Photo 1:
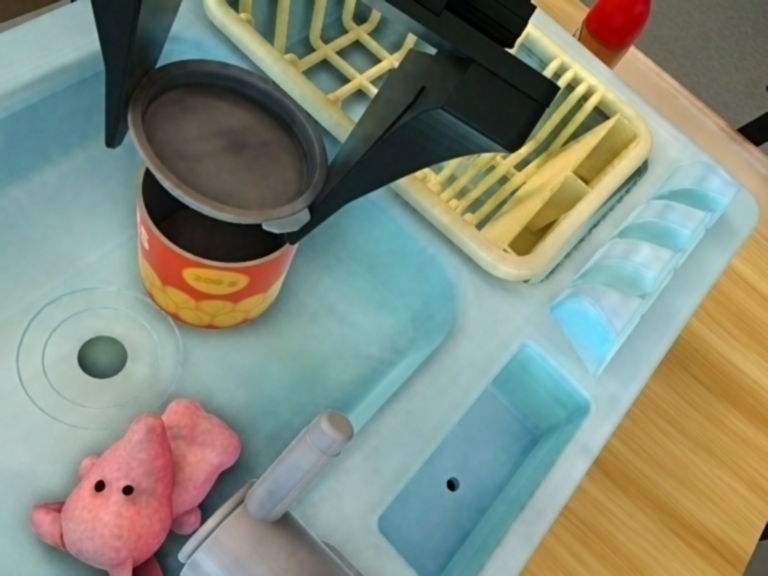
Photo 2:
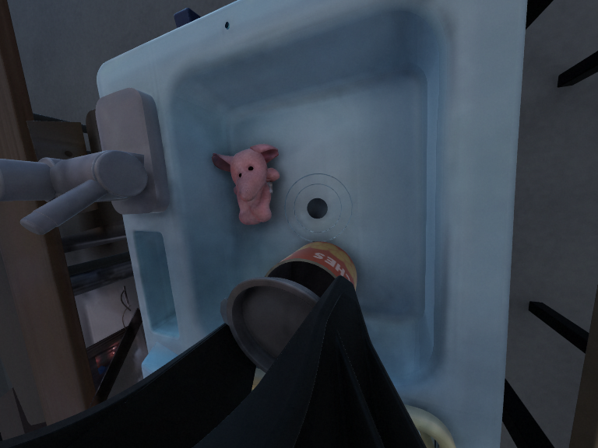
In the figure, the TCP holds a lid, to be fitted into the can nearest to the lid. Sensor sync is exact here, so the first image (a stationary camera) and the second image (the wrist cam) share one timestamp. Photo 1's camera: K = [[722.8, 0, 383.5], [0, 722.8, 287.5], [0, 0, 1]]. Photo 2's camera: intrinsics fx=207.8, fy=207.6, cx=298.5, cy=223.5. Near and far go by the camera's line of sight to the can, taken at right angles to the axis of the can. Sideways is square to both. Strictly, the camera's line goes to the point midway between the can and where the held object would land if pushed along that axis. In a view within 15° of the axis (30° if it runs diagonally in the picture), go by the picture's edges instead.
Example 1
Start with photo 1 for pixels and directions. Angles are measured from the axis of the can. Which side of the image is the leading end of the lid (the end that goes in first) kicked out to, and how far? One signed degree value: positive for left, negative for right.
10.2°
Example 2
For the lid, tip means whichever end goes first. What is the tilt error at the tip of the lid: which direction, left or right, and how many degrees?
Left, 10.2°
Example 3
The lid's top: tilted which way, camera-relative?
Away from the camera.
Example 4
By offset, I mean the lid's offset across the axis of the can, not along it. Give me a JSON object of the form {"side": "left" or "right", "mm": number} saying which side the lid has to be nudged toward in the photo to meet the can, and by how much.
{"side": "right", "mm": 2.5}
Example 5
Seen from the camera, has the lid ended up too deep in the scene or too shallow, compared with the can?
Too shallow
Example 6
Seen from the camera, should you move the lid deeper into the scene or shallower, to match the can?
Deeper
